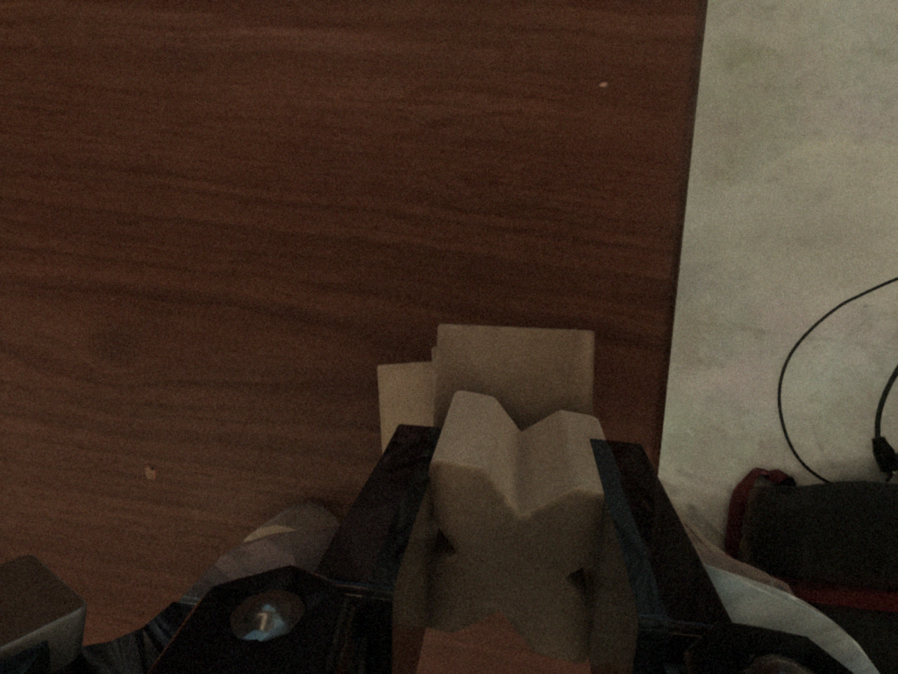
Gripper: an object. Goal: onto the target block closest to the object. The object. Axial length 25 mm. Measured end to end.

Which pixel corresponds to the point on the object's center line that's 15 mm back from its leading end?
[511, 519]
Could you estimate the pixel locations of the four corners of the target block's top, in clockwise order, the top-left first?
[436, 322], [596, 329], [591, 489], [429, 479]
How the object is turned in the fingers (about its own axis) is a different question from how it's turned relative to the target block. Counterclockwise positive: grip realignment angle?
+7°
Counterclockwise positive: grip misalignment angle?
-7°
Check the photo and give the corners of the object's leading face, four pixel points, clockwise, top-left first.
[455, 388], [600, 416], [568, 545], [433, 515]
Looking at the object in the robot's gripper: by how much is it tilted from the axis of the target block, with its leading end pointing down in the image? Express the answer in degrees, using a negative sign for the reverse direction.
-17
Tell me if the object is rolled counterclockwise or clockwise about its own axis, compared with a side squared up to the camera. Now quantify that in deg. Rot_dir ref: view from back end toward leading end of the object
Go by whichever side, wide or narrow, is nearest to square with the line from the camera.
clockwise, 9 deg
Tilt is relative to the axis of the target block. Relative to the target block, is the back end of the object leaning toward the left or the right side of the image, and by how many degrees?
Toward the left side, 4 degrees
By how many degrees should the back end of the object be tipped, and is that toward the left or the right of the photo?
4°, toward the right.
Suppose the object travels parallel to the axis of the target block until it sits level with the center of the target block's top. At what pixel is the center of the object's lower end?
[510, 460]
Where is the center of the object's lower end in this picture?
[513, 468]
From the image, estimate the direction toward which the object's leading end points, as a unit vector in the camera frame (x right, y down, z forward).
[0.13, -0.24, 0.96]
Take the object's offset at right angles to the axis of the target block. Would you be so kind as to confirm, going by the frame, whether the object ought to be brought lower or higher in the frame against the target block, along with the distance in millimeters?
Higher, 10.0 mm
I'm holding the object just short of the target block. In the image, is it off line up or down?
down
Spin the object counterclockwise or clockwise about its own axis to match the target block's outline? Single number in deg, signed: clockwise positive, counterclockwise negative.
-8
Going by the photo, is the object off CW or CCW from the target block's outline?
It's off 8° CW.
